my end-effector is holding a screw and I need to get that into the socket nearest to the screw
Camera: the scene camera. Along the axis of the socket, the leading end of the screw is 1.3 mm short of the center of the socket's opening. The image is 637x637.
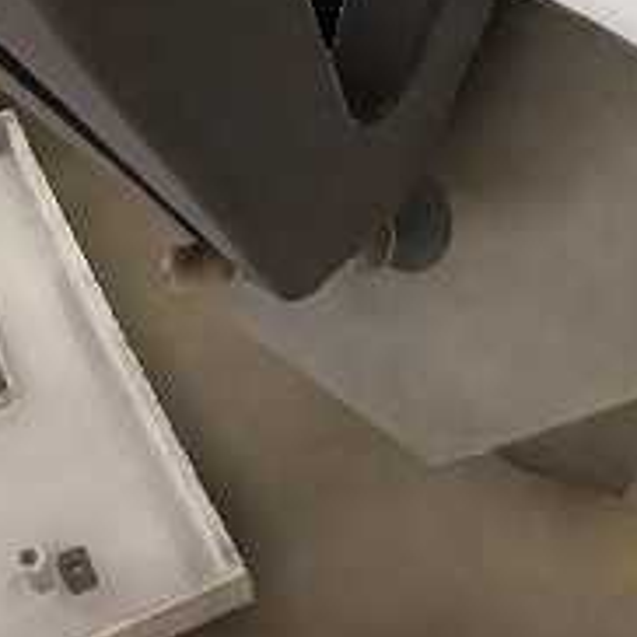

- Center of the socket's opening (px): (396, 214)
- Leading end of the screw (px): (367, 237)
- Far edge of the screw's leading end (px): (339, 253)
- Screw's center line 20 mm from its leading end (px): (214, 262)
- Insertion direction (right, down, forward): [0.58, -0.55, 0.60]
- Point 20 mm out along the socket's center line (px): (244, 315)
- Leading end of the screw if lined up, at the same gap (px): (387, 220)
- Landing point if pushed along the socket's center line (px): (375, 231)
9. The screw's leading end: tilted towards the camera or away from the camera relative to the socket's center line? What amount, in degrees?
Away, 12°
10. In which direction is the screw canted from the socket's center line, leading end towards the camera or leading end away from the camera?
Away
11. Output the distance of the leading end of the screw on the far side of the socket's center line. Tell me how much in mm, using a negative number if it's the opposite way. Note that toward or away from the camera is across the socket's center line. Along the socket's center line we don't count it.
2.9
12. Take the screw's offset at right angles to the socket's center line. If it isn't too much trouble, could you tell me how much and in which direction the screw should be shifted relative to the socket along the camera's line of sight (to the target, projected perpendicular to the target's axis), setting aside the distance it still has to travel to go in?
2.9 mm toward the camera
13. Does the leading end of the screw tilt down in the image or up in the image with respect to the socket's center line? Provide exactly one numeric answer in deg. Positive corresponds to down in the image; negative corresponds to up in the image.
13
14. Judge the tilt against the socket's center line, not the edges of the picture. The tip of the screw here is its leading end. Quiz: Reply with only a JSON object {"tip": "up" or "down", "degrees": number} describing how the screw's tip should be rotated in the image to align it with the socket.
{"tip": "up", "degrees": 13}
